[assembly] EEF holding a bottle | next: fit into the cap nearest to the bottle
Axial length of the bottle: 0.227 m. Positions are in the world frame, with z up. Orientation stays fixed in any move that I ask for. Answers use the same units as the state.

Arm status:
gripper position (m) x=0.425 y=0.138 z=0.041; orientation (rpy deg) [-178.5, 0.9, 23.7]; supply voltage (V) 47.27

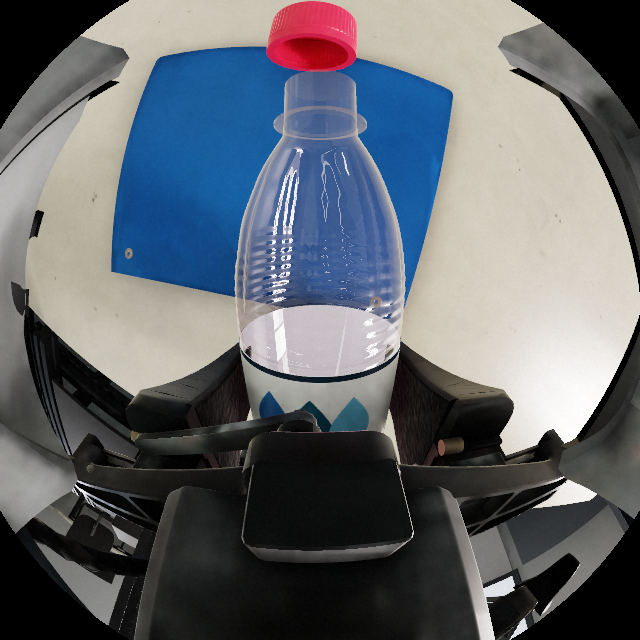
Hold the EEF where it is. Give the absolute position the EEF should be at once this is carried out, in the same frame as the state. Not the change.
x=0.425 y=0.138 z=0.041
